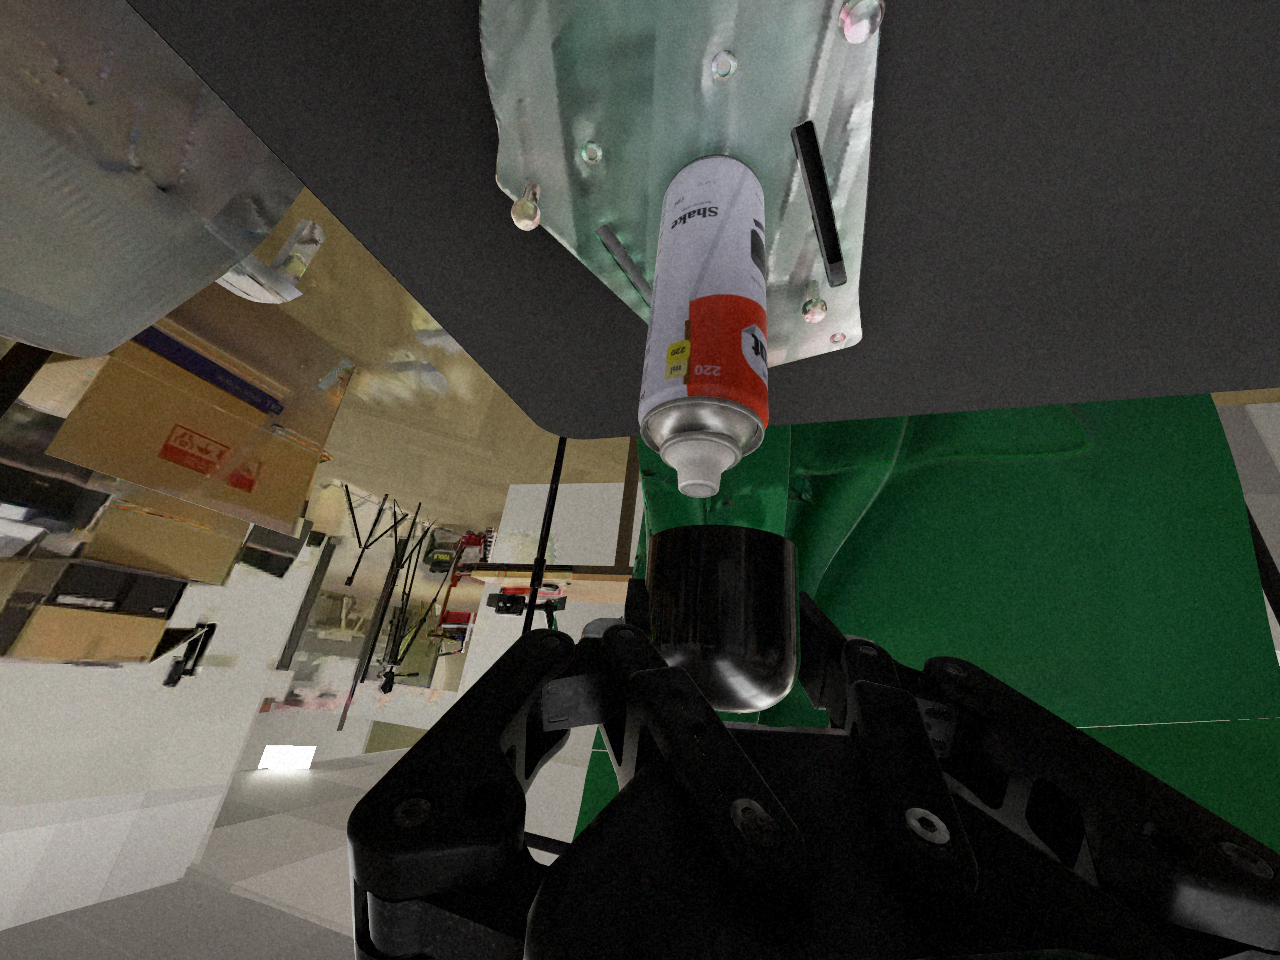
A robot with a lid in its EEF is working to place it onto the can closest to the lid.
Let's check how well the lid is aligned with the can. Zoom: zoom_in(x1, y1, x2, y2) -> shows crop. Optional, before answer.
zoom_in(610, 430, 910, 730)
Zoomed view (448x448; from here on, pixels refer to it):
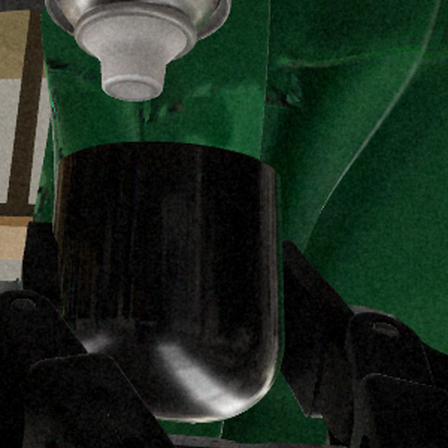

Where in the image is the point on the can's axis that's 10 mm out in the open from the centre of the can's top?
[130, 127]

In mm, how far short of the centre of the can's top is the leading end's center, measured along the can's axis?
21.5 mm

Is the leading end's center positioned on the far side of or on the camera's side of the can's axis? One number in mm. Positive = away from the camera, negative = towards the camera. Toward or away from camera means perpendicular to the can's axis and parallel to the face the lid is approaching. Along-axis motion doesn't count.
2.4

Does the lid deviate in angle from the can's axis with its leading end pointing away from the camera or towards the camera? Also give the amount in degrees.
away, 0.3°

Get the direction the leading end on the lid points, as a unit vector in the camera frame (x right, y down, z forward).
[0.10, -0.91, 0.41]

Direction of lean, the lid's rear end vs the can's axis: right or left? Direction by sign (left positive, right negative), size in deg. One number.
0.1

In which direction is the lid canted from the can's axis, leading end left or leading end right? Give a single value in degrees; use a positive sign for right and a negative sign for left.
0.1

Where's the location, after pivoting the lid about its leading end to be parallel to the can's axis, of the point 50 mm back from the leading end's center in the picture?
[159, 402]

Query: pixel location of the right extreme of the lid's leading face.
[278, 183]

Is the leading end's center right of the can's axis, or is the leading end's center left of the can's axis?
right

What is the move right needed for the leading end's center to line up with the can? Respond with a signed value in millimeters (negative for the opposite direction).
-9.1

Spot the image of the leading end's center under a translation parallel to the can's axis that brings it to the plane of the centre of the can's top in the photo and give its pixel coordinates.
[167, 96]

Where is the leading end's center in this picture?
[165, 176]
